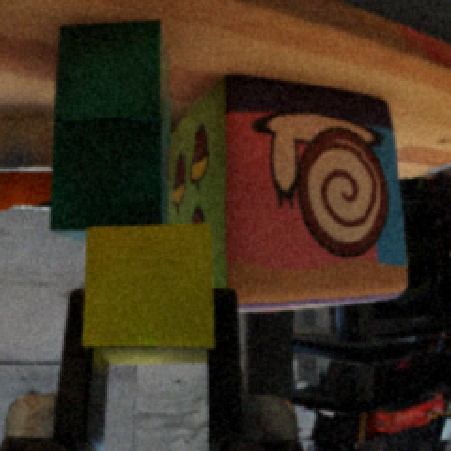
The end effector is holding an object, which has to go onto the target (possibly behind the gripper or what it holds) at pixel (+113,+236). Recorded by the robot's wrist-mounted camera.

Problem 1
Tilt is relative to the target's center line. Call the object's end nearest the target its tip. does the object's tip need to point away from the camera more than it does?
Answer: no

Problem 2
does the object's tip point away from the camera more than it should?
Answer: yes

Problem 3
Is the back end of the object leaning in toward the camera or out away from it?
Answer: toward

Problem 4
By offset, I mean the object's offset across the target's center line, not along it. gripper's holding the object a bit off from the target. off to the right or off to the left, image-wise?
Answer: to the right

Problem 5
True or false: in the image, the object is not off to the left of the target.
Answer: True

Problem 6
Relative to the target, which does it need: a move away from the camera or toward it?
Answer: away

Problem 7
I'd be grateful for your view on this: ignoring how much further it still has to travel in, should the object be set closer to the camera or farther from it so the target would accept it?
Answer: farther
